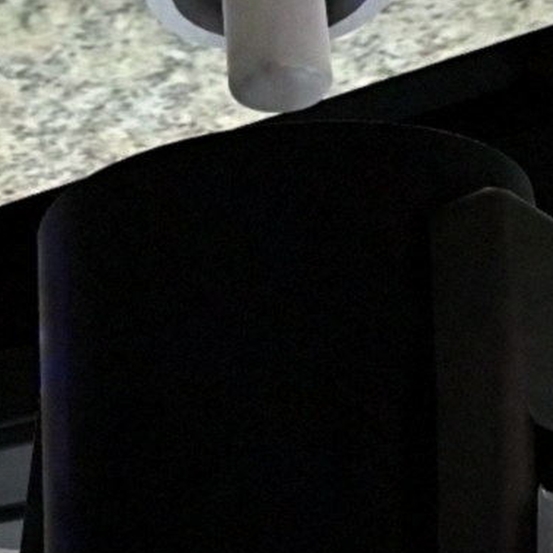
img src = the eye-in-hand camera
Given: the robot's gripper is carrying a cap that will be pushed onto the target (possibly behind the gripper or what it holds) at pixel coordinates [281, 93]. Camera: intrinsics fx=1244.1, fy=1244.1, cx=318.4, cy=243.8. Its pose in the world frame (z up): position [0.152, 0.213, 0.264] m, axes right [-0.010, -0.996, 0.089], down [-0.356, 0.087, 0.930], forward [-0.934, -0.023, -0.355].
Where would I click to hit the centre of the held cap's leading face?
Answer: (287, 230)
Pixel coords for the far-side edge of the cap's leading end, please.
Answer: (294, 305)
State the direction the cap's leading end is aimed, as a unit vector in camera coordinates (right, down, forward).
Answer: [-0.10, -0.93, 0.35]
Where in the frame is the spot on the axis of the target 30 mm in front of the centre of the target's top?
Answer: (304, 346)
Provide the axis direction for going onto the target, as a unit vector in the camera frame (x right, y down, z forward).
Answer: [-0.09, -0.93, 0.36]
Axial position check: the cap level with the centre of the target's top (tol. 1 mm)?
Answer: no
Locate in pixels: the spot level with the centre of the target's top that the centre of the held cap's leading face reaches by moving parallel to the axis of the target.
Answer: (274, 74)
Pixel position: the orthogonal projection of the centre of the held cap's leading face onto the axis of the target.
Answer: (295, 245)
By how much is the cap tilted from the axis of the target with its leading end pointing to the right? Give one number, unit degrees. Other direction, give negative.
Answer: 0
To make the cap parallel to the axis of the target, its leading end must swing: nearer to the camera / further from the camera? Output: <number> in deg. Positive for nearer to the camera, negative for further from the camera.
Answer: 0
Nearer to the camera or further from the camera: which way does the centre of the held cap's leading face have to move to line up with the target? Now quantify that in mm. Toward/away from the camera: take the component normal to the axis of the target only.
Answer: 4.7 mm further
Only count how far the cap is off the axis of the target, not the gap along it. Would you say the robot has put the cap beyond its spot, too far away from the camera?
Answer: No
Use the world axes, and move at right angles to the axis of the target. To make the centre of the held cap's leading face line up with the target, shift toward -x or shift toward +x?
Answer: -x
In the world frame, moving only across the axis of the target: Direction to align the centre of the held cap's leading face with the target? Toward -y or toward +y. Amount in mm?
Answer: 0.7 mm -y
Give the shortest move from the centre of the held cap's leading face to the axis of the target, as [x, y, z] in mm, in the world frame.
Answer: [-4.7, -0.7, 0.0]
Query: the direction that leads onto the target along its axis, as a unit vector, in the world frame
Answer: [0.00, 0.00, -1.00]
